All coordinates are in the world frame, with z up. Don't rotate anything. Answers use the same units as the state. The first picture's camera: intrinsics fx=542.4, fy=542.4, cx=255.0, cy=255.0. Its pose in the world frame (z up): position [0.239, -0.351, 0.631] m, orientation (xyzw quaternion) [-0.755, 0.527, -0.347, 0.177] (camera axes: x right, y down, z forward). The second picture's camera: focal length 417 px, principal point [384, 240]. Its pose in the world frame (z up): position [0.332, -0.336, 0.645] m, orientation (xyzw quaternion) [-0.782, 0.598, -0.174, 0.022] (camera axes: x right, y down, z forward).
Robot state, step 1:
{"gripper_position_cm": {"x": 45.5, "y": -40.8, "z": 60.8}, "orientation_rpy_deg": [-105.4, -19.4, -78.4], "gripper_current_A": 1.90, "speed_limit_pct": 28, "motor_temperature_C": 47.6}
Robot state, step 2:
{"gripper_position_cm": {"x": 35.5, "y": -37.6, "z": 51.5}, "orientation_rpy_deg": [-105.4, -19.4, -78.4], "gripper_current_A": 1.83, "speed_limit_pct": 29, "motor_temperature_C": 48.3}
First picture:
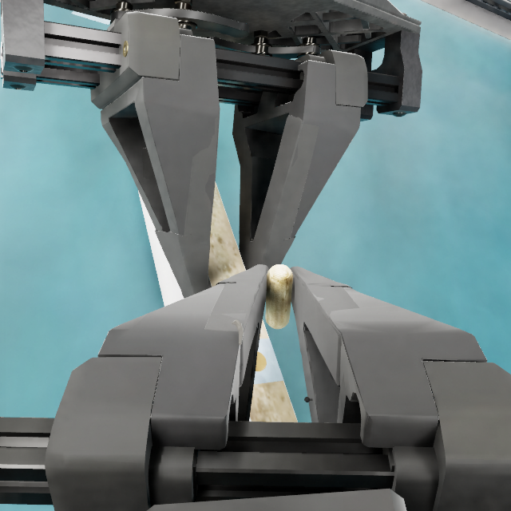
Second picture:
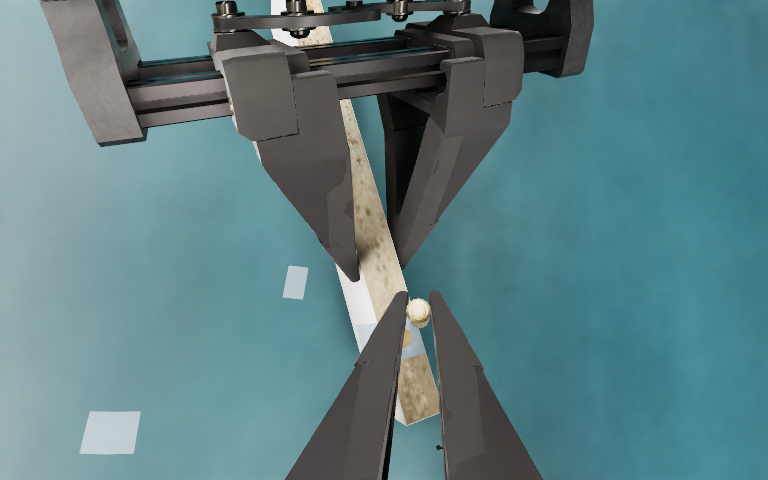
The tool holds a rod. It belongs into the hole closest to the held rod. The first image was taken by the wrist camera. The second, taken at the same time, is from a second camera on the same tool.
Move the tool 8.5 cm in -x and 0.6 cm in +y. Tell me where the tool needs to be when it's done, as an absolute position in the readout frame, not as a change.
{"x": 27.0, "y": -37.0, "z": 51.5}
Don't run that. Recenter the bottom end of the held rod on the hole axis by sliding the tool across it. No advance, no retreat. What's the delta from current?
{"x": -0.7, "y": 0.1, "z": 0.0}
